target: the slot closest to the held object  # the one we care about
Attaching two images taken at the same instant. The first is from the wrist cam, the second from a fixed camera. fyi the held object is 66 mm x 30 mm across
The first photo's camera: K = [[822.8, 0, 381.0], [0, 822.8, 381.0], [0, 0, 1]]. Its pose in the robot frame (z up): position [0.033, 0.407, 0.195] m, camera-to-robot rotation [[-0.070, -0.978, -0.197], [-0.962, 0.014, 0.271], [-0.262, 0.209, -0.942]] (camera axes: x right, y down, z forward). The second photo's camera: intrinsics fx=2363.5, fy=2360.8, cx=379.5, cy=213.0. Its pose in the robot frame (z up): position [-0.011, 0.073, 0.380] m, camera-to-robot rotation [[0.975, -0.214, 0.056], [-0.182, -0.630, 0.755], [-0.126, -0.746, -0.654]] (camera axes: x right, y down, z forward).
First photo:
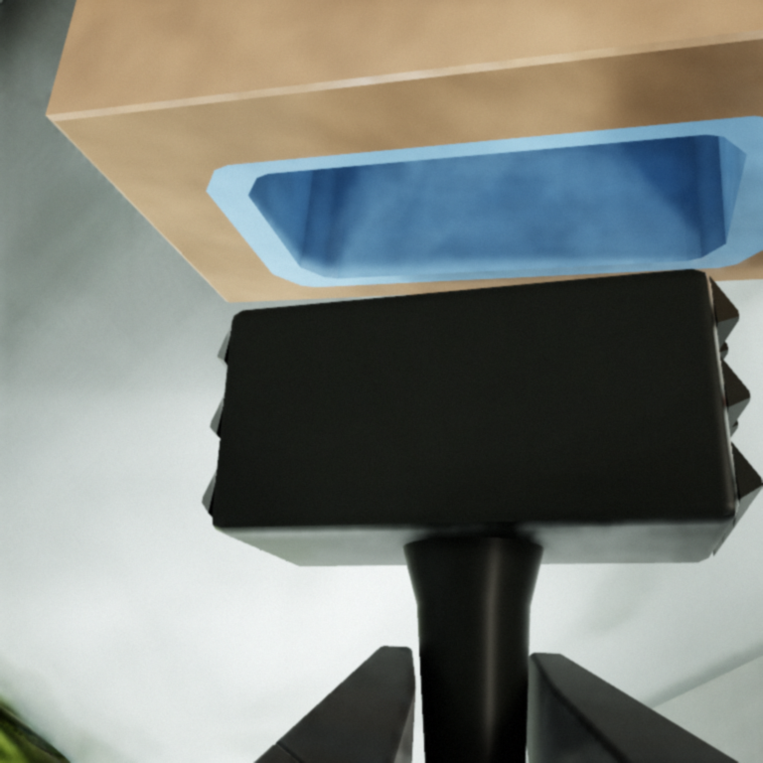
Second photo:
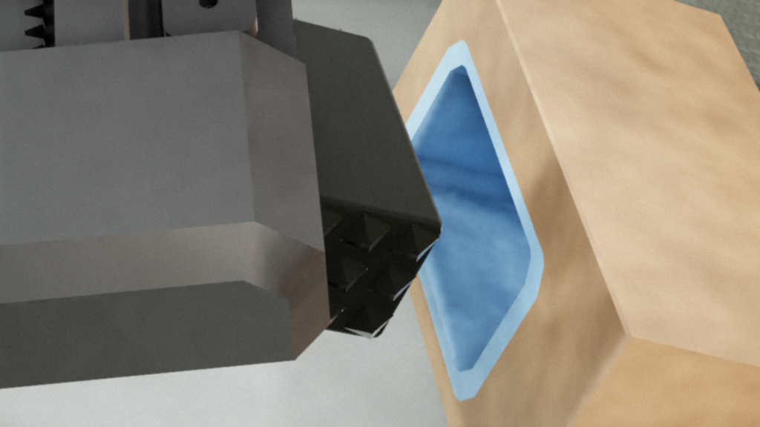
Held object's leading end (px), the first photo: (470, 333)
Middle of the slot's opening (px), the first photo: (488, 219)
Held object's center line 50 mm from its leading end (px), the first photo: (474, 720)
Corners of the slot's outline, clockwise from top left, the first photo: (234, 176), (752, 130), (722, 259), (309, 280)
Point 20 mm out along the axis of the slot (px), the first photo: (482, 344)
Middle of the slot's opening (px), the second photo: (460, 213)
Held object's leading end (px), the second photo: (377, 184)
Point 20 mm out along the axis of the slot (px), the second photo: (371, 190)
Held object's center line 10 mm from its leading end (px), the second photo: (332, 174)
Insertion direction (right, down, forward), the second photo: [0.89, 0.22, 0.40]
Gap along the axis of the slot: 18.5 mm
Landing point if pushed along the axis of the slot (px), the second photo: (460, 205)
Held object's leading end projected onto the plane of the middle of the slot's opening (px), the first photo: (476, 218)
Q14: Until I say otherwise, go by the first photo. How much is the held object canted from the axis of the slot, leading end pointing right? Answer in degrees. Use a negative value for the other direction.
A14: -3
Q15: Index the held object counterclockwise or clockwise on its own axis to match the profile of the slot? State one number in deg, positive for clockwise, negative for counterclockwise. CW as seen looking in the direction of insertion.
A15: 0
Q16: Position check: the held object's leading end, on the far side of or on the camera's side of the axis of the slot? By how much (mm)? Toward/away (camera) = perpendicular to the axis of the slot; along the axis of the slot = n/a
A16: Camera's side, 0.3 mm
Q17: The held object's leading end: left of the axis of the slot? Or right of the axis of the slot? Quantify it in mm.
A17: Left, 1.8 mm
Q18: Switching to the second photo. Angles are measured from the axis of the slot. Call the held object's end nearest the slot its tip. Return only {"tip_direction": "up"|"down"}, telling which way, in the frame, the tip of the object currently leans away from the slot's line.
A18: {"tip_direction": "up"}
